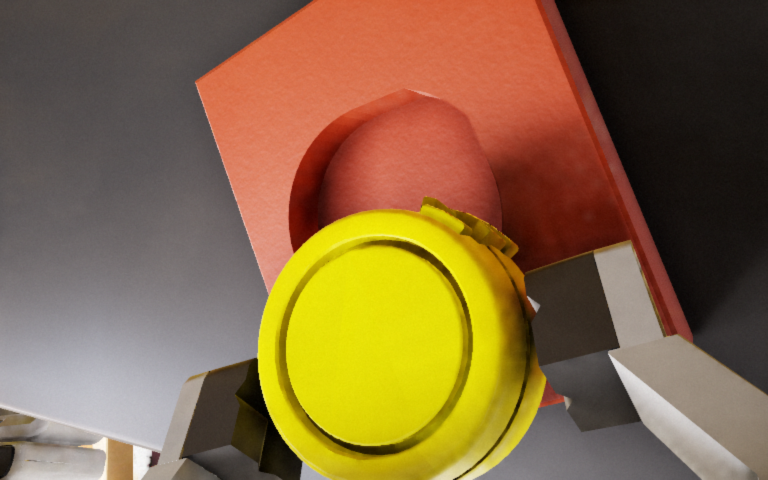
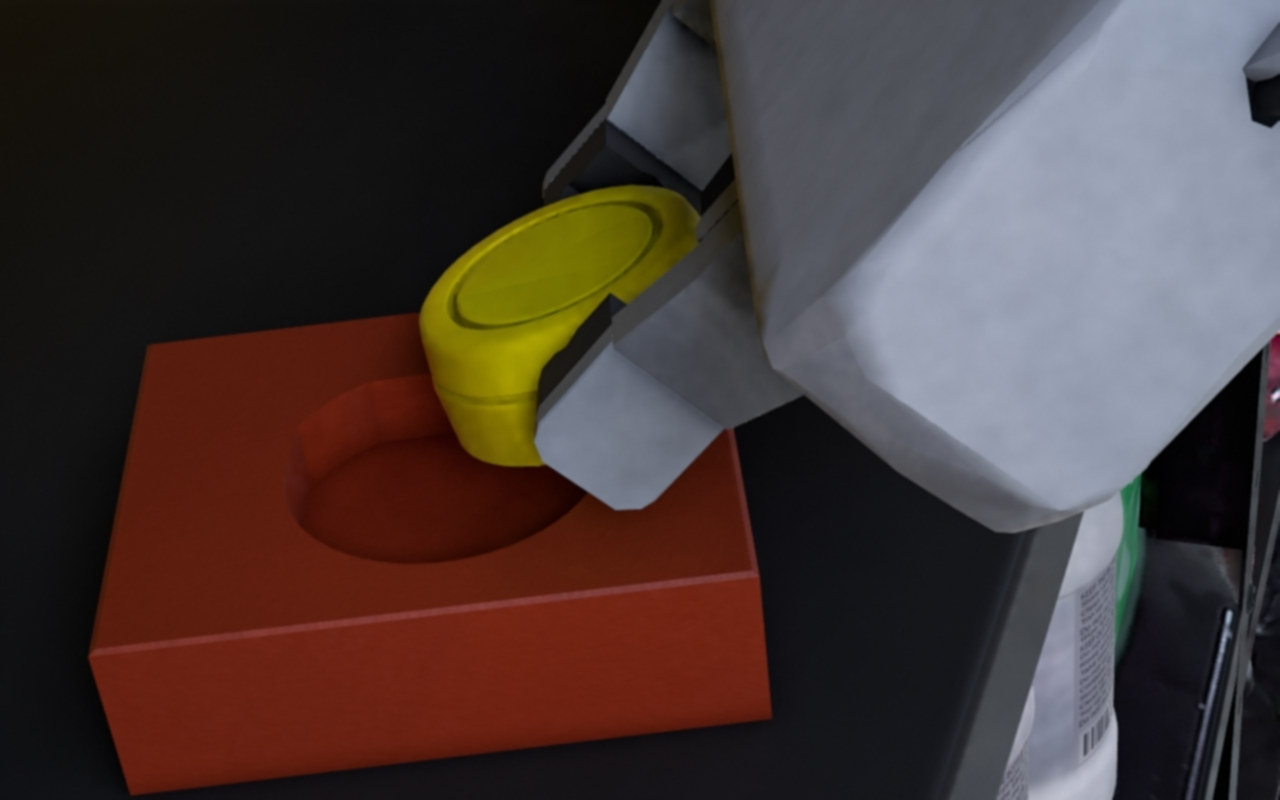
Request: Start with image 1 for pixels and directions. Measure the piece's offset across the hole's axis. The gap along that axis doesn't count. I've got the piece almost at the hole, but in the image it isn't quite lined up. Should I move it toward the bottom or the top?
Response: top
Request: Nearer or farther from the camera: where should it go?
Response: farther
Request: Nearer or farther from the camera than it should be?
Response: nearer
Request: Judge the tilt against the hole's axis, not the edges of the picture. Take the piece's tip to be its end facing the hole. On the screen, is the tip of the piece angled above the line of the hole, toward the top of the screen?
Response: No
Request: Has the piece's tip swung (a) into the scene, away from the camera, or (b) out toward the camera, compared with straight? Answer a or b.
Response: a
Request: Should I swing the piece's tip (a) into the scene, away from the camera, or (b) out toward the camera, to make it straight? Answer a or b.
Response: b
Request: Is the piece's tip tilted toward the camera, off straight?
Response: No.
